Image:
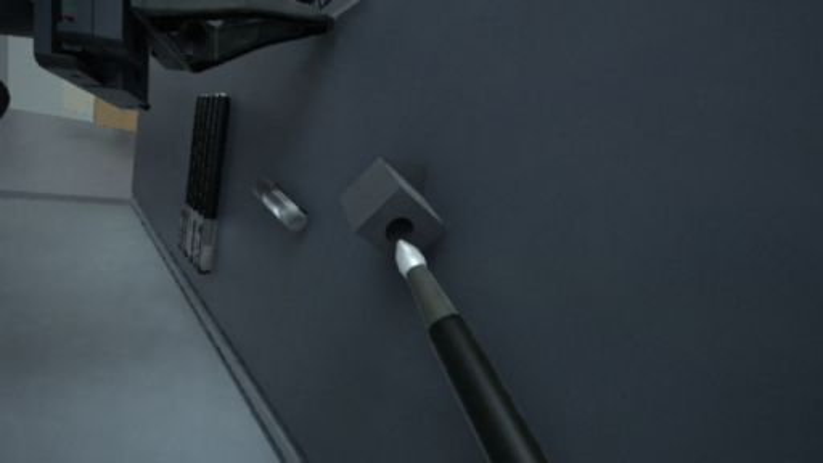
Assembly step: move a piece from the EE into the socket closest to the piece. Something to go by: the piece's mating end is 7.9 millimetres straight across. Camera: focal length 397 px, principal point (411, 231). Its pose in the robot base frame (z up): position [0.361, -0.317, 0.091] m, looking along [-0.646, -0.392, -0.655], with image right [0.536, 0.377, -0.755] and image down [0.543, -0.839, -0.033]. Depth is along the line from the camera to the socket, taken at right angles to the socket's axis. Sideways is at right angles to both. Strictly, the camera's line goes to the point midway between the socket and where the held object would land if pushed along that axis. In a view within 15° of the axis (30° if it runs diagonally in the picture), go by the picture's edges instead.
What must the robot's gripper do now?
Tilt the piece's tail end 10 degrees to the near side, pivoting on its leading end. Move the piece 1.6 mm right and 2.4 mm to the near side. Then guide it straight in.
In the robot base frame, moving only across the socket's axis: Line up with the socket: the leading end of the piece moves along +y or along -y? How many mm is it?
2.9 mm +y
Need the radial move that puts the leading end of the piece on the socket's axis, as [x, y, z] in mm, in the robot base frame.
[-0.2, 2.9, 0.7]
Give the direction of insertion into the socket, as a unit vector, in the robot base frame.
[-0.97, 0.00, -0.25]
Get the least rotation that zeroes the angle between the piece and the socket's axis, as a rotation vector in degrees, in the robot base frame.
[-2, -7, 8]
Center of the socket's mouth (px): (399, 230)
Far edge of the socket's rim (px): (405, 240)
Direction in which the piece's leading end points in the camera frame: [-0.38, -0.64, 0.67]
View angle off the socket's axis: 37 degrees
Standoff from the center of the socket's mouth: 2.0 mm
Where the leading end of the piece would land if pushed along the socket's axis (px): (397, 238)
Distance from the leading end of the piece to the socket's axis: 2.9 mm
